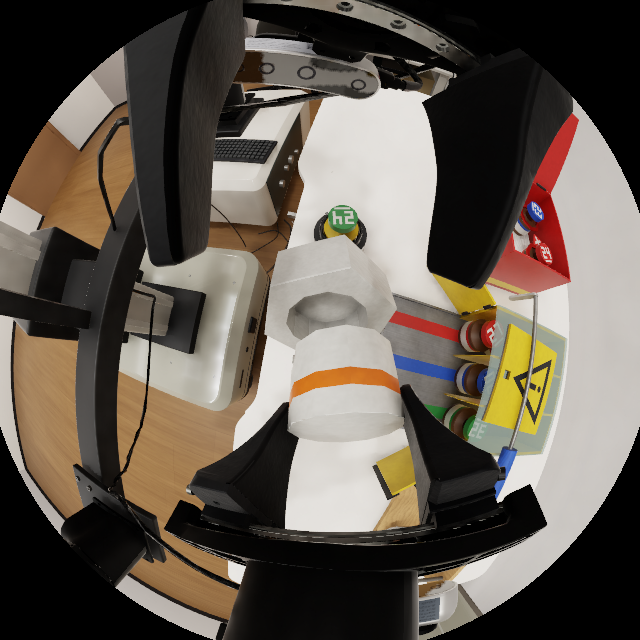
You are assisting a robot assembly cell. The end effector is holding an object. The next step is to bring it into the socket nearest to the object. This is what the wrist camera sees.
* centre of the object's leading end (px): x=342, y=356
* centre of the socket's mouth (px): x=327, y=322
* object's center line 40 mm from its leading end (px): x=346, y=416
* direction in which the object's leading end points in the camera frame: [0.00, -0.75, 0.67]
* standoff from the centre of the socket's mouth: 40.2 mm
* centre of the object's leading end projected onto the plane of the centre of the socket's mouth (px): x=338, y=311
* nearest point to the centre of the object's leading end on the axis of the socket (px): x=329, y=367
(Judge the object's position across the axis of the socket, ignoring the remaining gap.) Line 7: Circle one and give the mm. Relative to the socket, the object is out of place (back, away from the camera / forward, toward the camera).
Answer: Forward, toward the camera, 12.6 mm
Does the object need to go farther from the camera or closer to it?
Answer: Farther from the camera, by 12.6 mm.
